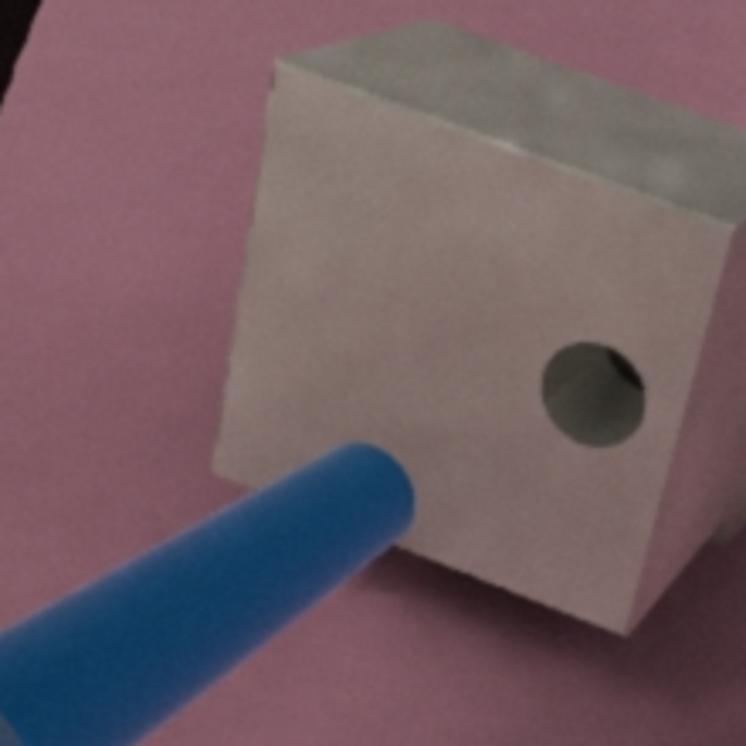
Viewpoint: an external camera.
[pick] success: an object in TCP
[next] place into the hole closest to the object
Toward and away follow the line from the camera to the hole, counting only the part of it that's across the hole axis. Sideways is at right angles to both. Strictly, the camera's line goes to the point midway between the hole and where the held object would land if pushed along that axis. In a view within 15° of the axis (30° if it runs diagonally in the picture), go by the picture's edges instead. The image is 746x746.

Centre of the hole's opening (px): [593, 395]
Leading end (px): [368, 492]
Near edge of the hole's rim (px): [632, 365]
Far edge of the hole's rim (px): [554, 424]
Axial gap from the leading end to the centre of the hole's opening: 27.6 mm
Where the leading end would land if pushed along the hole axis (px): [532, 371]
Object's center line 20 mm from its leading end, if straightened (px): [200, 616]
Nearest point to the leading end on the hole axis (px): [441, 521]
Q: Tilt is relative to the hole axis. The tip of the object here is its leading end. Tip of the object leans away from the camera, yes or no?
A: Yes
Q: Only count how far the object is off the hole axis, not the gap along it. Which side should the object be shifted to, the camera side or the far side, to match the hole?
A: The camera side, 3.1 mm.
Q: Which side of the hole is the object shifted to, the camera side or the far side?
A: The far side, 3.1 mm.
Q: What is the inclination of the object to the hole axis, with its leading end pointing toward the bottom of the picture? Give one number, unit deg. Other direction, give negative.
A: 2
